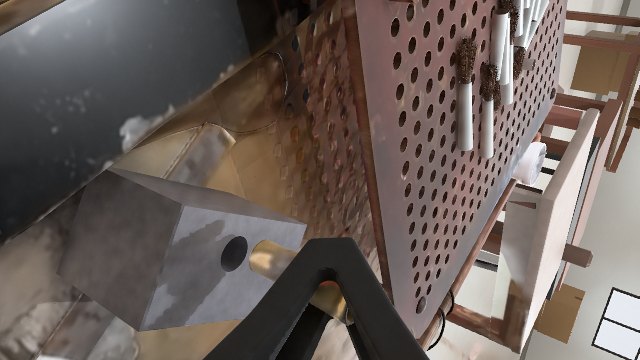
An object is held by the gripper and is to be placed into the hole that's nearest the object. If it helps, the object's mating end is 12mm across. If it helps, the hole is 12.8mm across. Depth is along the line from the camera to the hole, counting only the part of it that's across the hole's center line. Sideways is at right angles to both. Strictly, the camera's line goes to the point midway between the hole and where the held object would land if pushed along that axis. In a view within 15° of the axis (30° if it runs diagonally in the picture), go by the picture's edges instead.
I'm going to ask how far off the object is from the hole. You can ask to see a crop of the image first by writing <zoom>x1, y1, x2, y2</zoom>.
<zoom>180, 150, 360, 330</zoom>
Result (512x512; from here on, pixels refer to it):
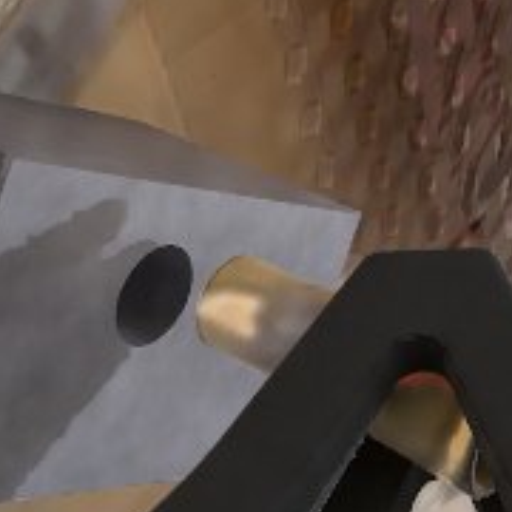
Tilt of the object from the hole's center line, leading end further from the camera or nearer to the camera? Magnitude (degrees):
1° nearer
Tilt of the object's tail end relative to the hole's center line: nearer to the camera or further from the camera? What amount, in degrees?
1° further
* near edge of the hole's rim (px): (124, 281)
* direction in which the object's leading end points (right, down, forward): [-0.81, -0.30, 0.51]
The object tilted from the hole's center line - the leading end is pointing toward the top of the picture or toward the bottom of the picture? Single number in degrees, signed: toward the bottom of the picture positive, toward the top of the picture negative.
-1
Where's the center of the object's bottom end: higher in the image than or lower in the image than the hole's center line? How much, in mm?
3 mm higher
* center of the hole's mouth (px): (155, 295)
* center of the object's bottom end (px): (225, 298)
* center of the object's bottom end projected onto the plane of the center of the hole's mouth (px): (160, 266)
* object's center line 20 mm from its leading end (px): (364, 367)
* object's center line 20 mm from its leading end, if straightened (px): (364, 365)
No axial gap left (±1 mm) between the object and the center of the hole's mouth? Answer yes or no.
no
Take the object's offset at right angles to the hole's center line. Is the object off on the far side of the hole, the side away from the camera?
No
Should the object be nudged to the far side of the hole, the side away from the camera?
Yes
